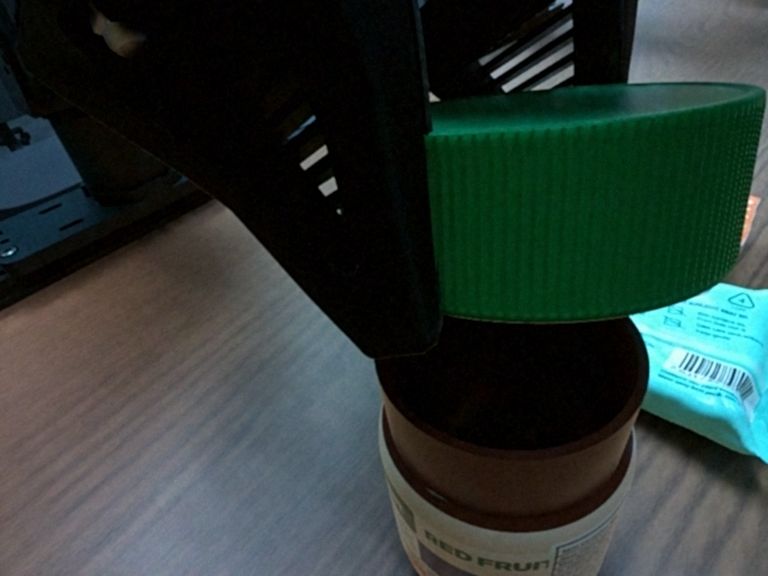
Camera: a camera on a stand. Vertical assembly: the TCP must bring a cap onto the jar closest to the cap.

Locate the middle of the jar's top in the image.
(503, 340)
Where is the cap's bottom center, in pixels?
(520, 238)
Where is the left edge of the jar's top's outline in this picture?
(376, 331)
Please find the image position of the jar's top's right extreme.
(649, 352)
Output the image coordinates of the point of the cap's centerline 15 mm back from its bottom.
(522, 158)
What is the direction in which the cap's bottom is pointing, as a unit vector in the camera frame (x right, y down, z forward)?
[0.10, 0.91, 0.41]
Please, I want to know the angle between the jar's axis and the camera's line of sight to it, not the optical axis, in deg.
44.3
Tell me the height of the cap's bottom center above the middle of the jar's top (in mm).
25.8
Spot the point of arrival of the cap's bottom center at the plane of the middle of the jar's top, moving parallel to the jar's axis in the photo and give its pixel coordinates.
(514, 333)
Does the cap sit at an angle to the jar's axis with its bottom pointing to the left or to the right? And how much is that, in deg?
2.2 degrees right
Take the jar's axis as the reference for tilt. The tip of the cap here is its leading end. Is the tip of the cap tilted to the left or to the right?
The tip is tilted to the right.
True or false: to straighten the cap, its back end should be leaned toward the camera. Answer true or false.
true
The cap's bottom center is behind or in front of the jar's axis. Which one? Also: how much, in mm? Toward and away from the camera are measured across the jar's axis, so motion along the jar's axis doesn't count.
2.5 mm behind
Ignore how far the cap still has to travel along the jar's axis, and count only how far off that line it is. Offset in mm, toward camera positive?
-2.5 mm
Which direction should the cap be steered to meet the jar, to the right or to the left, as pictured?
It should be steered to the left.
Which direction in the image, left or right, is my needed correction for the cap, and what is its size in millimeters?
Left, 2.5 mm
